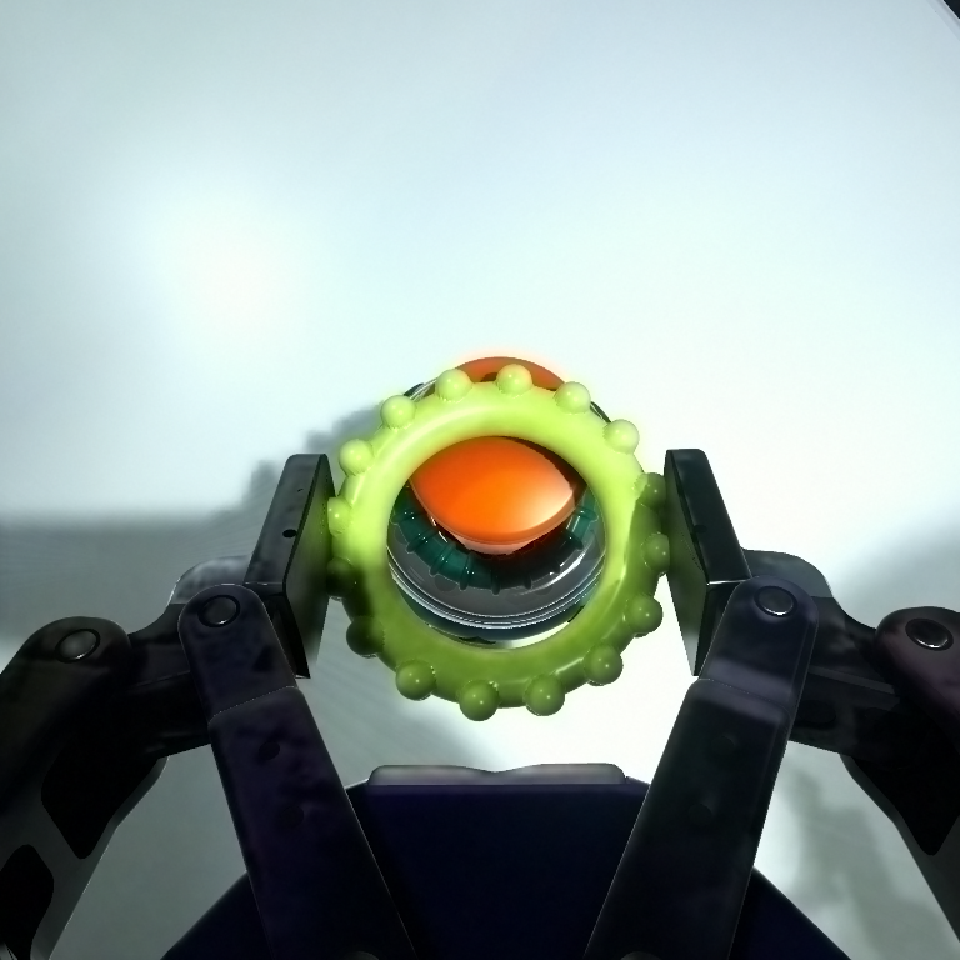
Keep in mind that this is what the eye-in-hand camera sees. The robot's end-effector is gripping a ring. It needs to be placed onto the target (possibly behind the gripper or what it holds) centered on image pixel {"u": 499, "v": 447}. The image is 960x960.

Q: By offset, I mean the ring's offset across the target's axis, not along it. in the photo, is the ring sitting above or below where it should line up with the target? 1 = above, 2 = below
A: 2
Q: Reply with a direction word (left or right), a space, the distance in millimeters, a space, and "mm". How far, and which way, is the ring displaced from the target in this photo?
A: left 0.8 mm
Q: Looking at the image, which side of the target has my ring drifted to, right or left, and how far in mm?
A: Left, 0.8 mm
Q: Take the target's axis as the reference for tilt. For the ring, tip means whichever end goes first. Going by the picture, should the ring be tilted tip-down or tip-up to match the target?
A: tip-up
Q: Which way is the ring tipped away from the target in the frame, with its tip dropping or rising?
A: dropping
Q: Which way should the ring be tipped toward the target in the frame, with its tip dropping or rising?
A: rising
